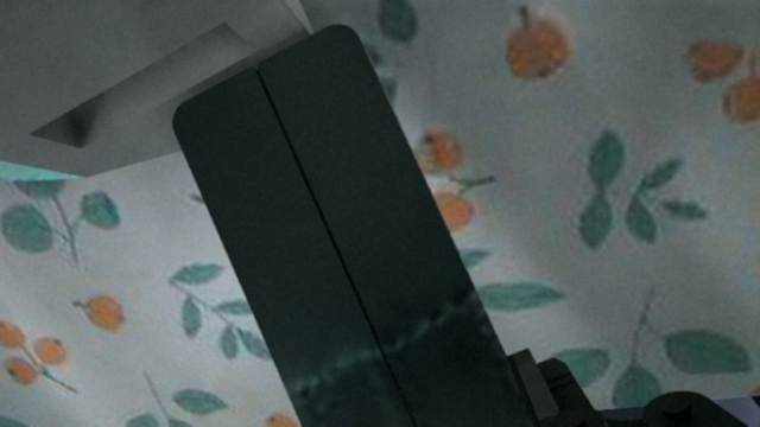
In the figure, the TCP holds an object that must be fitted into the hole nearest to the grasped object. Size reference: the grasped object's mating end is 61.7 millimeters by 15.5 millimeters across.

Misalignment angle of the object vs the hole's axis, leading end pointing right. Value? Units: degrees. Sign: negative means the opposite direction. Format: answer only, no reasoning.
-1

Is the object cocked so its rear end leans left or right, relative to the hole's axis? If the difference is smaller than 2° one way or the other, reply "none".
none

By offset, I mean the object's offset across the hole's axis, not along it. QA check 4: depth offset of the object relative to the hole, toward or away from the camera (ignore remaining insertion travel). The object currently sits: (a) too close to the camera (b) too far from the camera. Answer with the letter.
b

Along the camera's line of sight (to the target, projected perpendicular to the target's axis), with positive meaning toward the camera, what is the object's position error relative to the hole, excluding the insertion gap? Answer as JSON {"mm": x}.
{"mm": -1.2}

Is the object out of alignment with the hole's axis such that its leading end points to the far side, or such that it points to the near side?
near side

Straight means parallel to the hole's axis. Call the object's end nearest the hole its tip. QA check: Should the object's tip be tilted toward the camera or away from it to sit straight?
The tip should be tilted 6° away from the camera.

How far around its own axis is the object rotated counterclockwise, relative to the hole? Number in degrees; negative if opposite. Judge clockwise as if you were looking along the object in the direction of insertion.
-1

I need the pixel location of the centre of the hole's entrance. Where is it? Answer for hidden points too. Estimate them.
(146, 91)

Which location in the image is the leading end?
(264, 71)

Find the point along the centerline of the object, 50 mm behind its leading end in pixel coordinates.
(330, 220)

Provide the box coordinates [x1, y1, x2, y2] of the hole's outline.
[27, 21, 256, 148]

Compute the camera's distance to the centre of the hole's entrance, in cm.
16.4 cm

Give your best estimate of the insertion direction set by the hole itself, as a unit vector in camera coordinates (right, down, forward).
[-0.41, -0.90, 0.15]

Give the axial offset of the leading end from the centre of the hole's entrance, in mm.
5.1 mm

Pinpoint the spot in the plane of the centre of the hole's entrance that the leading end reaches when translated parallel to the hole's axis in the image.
(258, 57)

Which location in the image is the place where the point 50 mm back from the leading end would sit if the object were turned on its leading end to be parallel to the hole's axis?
(328, 218)

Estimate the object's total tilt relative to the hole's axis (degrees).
6°

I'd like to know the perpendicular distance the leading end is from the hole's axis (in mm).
34.1 mm
